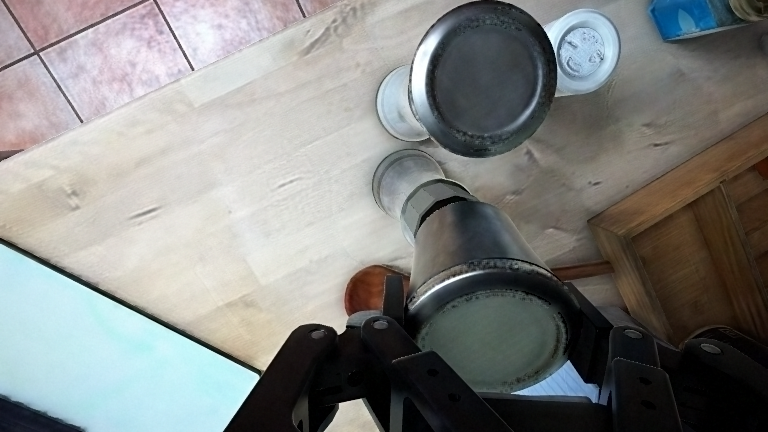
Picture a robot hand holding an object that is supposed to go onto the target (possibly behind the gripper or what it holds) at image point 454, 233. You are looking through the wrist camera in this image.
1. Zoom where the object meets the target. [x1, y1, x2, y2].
[370, 130, 610, 370]
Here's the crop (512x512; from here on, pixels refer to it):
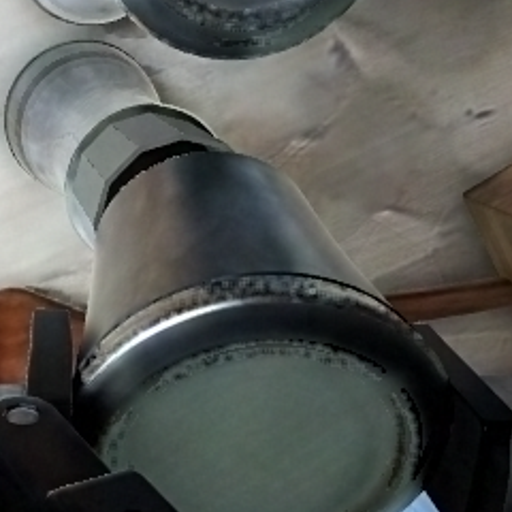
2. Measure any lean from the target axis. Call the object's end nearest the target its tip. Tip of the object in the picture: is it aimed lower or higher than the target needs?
higher
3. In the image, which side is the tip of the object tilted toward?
Right
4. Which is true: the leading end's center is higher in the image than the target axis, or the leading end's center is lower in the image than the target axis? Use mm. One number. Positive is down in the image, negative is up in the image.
1
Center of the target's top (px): (181, 221)
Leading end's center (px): (201, 244)
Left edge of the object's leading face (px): (92, 240)
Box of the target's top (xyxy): [96, 136, 264, 301]
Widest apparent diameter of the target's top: 176 px
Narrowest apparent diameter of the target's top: 162 px
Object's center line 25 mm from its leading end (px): (220, 317)
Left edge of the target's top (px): (93, 223)
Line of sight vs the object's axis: 36 deg
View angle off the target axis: 22 deg
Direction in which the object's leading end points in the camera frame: [0.02, -0.52, 0.86]
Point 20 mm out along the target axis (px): (205, 245)
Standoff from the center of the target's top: 17 mm
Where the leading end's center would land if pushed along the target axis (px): (181, 223)
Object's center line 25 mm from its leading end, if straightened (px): (238, 282)
